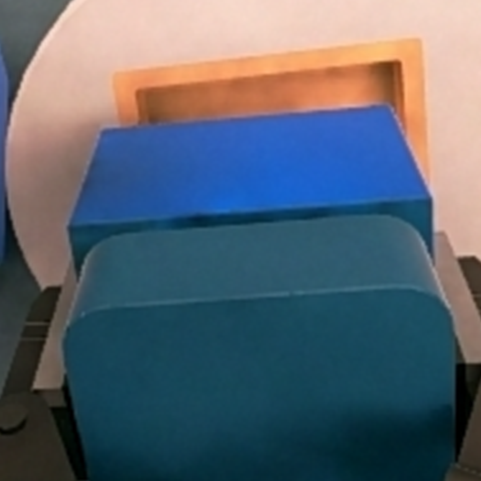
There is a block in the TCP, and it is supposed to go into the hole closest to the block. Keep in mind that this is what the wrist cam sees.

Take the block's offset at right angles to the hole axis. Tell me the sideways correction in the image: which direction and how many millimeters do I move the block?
Right, 6 mm
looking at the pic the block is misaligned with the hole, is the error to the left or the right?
to the left
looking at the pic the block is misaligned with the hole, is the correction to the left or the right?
to the right
